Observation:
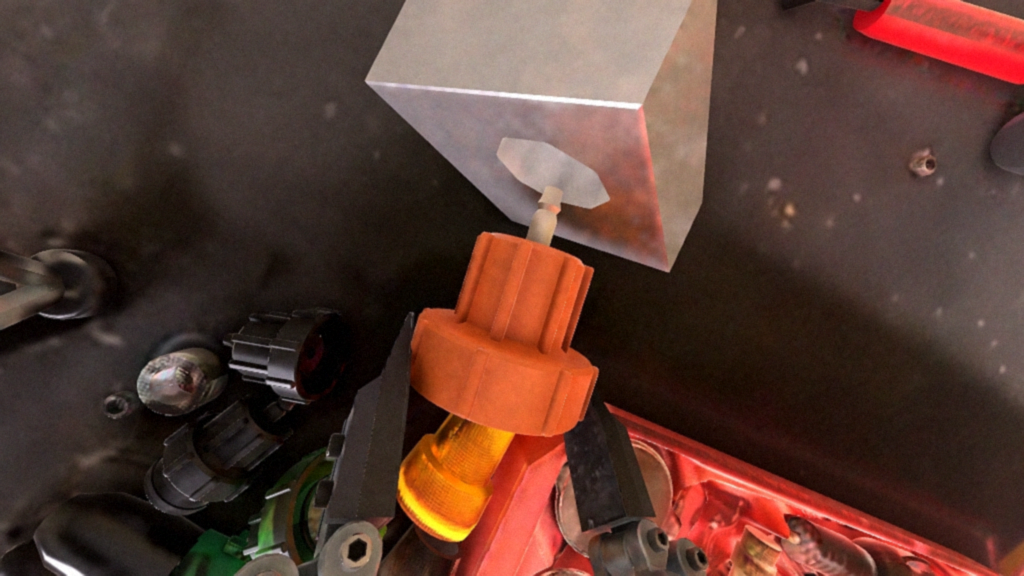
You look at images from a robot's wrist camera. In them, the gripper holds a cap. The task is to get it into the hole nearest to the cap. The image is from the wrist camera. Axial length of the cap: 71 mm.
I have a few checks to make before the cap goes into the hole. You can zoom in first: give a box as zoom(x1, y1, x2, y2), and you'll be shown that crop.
zoom(370, 120, 780, 530)
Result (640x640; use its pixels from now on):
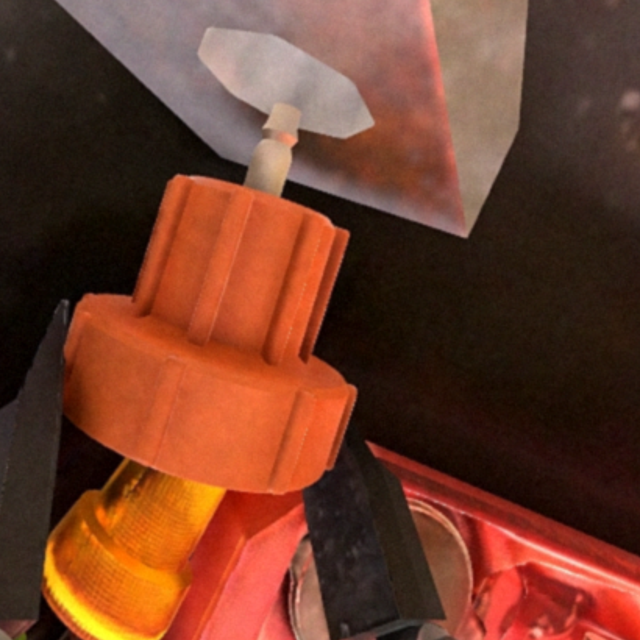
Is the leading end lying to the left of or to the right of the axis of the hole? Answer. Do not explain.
Right
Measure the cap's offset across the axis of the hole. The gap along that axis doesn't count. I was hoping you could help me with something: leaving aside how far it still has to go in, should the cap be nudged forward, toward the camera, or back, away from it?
back
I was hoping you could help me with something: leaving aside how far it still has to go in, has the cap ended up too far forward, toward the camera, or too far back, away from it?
forward
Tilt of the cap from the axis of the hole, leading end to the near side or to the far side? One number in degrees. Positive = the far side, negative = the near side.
-3.9
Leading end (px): (287, 108)
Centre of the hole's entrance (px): (282, 88)
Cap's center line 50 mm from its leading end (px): (218, 328)
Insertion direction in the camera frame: [0.44, -0.90, 0.04]
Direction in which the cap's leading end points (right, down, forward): [0.30, -0.95, -0.03]
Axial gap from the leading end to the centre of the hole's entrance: 5 mm
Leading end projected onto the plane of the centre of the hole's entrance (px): (296, 90)
